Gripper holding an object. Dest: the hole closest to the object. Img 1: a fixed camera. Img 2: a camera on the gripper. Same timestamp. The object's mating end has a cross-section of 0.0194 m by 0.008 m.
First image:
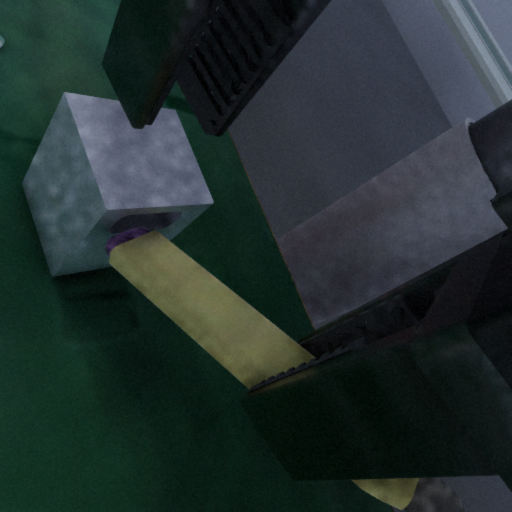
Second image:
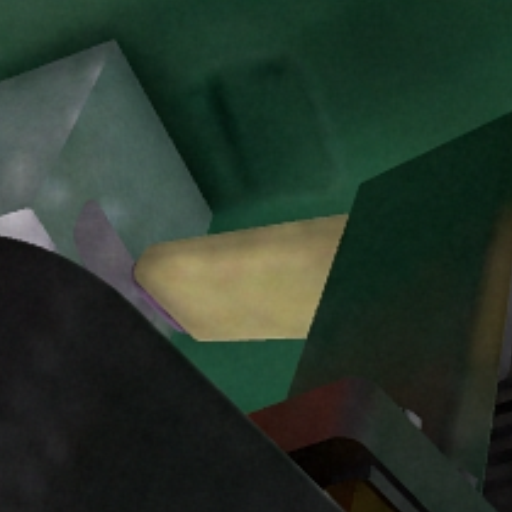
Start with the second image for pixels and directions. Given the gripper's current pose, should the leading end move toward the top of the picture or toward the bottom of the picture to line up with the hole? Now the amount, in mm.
up, 5.8 mm

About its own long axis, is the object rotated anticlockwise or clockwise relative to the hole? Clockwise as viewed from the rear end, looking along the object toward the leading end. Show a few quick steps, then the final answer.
Across its leading end, its midline runs from (129,264) to (188,323)
Matched to the hole, that would run from (131,261) to (186,327)
So it's rolled about 5° anticlockwise
=> anticlockwise

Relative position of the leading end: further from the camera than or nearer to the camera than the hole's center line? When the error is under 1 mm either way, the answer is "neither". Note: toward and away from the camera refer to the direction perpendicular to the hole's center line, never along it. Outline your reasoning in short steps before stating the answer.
The second image: leading end at (159,294), hole at (115,271)
The first image: leading end at (122,237), hole at (147,222)
Let g be the gap along the axis, d the offset away from the second image's camera, and s the offset downward in the second image
s ≈ 5.8 mm
In the second image it looks 6.1 mm out along the axis: 0.88 g + 0.47 d - 0.01 s = 6.1
In the first image it looks -9.0 mm across the axis (right is positive): -0.92 d - 0.39 s = -9.0
Solving: g = 3.1 mm, d = 7.3 mm
=> further

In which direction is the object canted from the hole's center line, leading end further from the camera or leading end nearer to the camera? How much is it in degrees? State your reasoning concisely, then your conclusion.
If it were straight, the object would be seen about 63° from end-on
It's seen about 34° from end-on
Its rear end leans 63 - 34 = 29° nearer to the camera, so its leading end points further from the camera
=> further, 29 degrees

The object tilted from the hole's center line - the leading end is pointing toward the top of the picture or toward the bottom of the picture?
up

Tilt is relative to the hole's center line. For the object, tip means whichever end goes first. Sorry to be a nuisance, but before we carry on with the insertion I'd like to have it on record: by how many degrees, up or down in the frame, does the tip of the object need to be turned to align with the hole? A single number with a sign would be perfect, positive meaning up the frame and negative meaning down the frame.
-5°
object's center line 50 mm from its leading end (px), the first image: (235,332)
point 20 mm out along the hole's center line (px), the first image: (167,275)
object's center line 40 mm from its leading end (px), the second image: (308,281)
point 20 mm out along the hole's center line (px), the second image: (220,241)
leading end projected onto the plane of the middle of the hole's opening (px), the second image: (144,298)
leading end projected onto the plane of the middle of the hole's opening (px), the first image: (119,228)
